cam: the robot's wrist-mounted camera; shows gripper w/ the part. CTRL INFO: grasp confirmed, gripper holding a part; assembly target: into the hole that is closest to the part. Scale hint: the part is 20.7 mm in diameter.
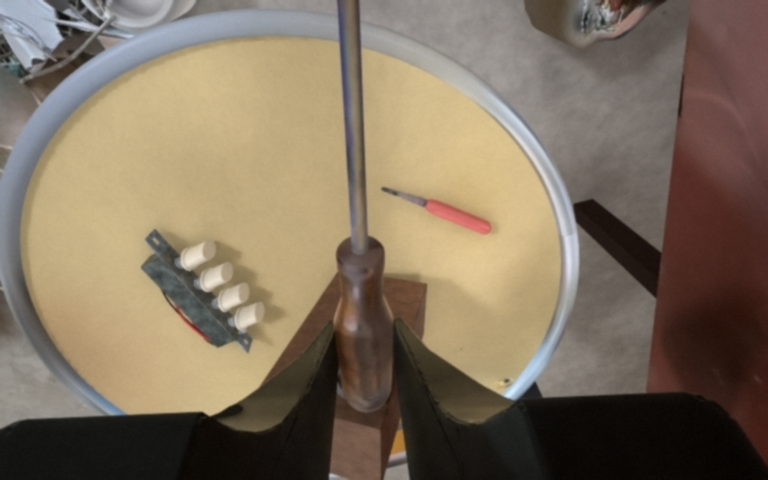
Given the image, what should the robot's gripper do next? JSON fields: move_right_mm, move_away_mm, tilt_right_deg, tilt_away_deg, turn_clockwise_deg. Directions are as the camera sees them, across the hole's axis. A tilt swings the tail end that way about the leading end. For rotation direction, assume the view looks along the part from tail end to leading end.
{"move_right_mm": -2.4, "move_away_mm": 12.6, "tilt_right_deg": 1, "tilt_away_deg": 11, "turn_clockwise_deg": 0}
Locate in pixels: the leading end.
x=367, y=393
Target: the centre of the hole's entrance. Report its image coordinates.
x=361, y=377
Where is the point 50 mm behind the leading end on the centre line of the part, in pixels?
x=363, y=322
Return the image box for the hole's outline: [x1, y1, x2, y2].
[337, 360, 384, 397]
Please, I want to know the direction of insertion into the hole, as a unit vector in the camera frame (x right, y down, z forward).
[0.00, 0.87, 0.50]
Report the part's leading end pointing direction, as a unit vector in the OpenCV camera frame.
[-0.01, 0.75, 0.66]
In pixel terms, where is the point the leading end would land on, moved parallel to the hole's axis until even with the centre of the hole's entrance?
x=367, y=400
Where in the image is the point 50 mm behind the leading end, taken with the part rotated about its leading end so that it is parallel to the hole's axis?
x=364, y=302
